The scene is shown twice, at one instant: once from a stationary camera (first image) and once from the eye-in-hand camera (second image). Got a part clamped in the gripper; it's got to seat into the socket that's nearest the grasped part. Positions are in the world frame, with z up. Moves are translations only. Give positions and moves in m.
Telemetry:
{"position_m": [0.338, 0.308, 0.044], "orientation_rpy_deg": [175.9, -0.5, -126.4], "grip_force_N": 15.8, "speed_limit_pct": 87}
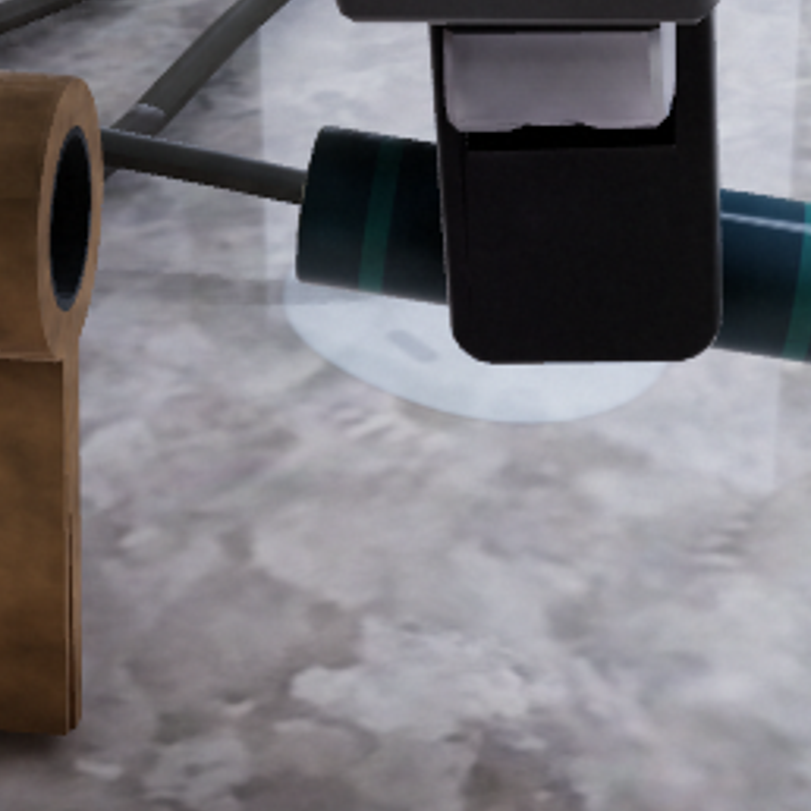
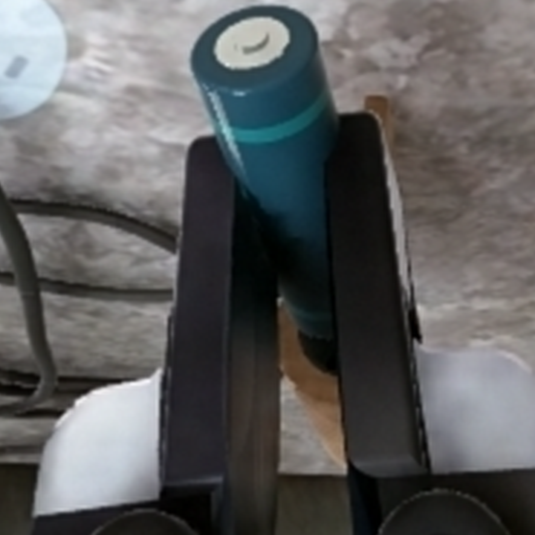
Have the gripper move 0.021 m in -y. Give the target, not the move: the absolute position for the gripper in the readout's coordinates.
[0.338, 0.287, 0.044]
